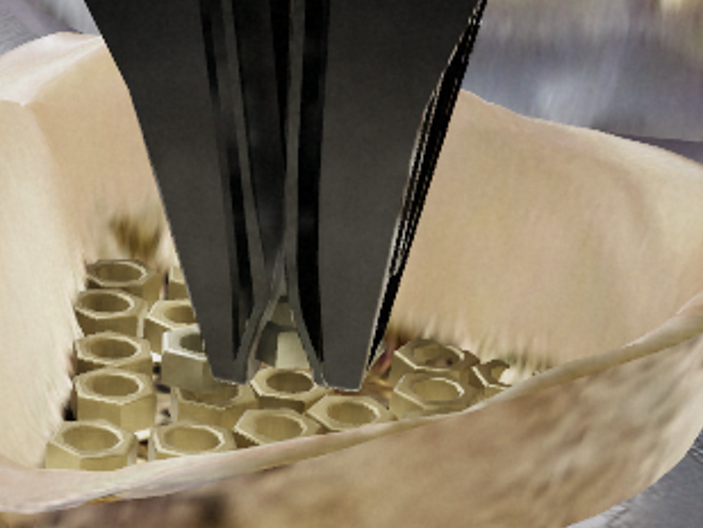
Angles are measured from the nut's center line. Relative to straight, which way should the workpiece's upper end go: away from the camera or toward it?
Its upper end should go away from the camera.
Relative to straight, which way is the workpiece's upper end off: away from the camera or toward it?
Its upper end is off toward the camera.
